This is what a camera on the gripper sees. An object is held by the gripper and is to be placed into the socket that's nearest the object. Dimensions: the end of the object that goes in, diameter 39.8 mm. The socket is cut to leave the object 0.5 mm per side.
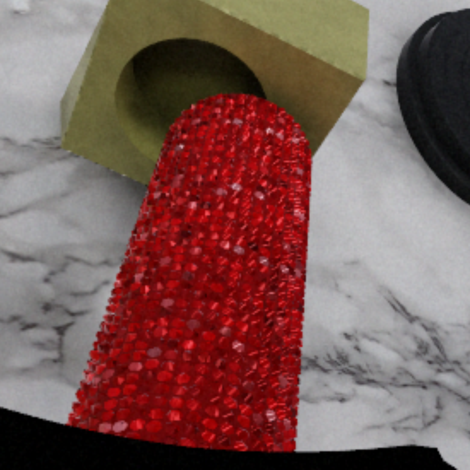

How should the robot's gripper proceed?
Swing the object's back end 5 deg further from the camera, pivoting on its leading end. Move the object 0.015 m to the left and 0.007 m nearer to the camera. Then push it straight in.
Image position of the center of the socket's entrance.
[190, 111]
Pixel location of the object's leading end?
[238, 156]
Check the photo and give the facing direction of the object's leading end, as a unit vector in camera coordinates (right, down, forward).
[0.13, -0.67, 0.73]
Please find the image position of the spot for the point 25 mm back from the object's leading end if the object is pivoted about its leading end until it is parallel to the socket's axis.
[224, 216]
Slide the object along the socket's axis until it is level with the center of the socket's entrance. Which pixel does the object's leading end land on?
[239, 147]
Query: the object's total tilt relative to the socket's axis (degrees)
5 deg
